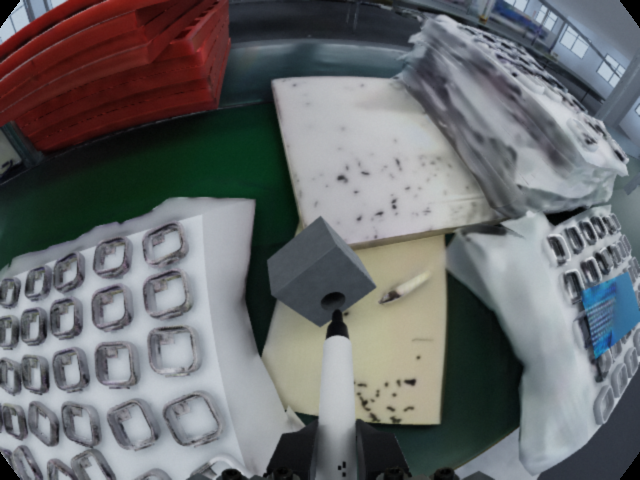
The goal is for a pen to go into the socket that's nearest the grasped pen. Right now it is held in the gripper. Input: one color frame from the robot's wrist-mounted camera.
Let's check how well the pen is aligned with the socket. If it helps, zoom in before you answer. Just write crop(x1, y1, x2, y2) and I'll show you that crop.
crop(290, 240, 420, 370)
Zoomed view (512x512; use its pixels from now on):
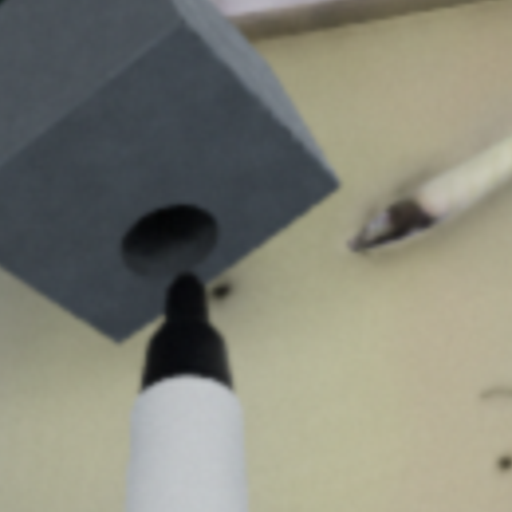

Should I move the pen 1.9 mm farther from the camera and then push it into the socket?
No. Tilt the pen's rear end 13° right and 11° farther from the camera, pivoting on its leading end. Then make that move, and push it straight in.

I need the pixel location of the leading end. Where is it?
[186, 276]

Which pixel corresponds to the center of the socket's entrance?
[170, 242]

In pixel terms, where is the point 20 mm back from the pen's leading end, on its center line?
[186, 355]

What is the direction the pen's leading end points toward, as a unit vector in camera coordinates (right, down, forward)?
[0.05, -0.43, 0.90]

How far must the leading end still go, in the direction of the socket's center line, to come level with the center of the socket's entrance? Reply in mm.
10.9 mm

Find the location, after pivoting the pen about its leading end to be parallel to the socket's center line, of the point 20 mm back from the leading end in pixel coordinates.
[220, 361]

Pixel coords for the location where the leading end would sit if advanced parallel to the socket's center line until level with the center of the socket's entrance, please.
[170, 235]

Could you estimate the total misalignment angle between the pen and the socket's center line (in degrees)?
17
